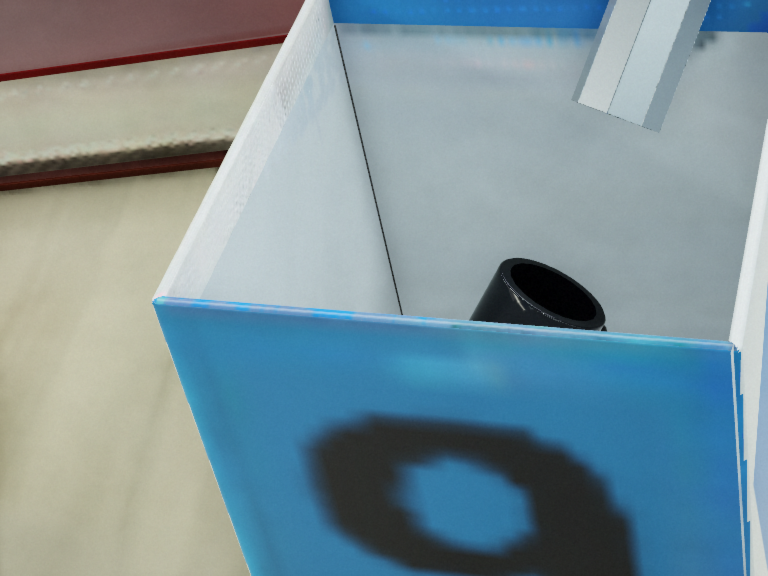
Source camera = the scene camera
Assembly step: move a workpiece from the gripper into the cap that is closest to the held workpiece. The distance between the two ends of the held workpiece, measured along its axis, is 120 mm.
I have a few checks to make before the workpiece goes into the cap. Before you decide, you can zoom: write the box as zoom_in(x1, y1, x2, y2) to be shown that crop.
zoom_in(260, 0, 710, 450)
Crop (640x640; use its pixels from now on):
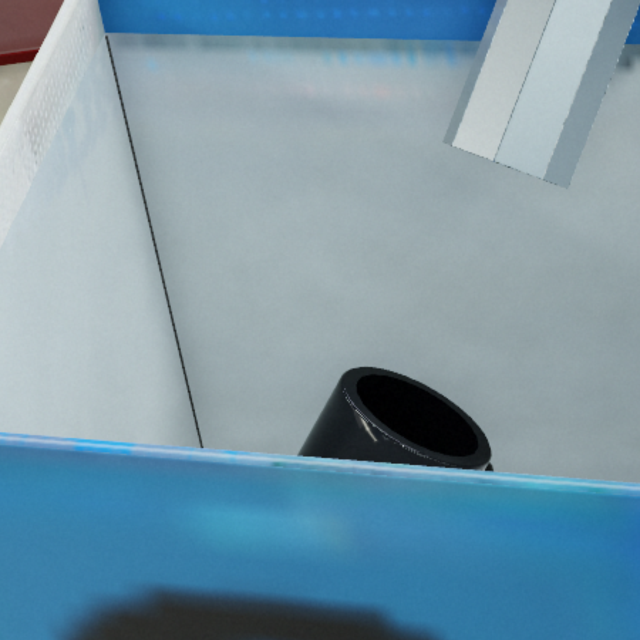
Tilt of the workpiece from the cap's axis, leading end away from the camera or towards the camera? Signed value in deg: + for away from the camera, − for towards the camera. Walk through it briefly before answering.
If it were straight, the workpiece would be seen about 74° from end-on
It's seen about 91° from end-on
Its rear end leans 91 - 74 = 17° away from the camera, so its leading end points towards the camera
Answer: -17
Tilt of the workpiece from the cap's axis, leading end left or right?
right
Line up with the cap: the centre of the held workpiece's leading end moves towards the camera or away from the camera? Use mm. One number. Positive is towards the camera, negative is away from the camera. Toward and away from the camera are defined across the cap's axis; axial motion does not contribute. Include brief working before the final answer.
Leading end at [504, 165], cap at [417, 415]
Gap along the axis ≈ 36.0 mm
Pushed straight in, it lands at [369, 402]
Its miss has a component of 13.2 px towards the camera
Scale that way ≈ 2.97 px/mm
Offset = 13.2 / 2.97 = 4.4 mm
Answer: -4.4
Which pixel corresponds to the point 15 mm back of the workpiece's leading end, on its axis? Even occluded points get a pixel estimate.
[549, 48]
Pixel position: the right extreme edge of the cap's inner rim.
[477, 449]
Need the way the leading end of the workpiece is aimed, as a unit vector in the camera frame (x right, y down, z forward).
[-0.35, 0.93, 0.13]
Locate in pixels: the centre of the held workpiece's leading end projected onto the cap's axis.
[553, 181]
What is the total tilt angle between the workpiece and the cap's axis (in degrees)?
19 degrees
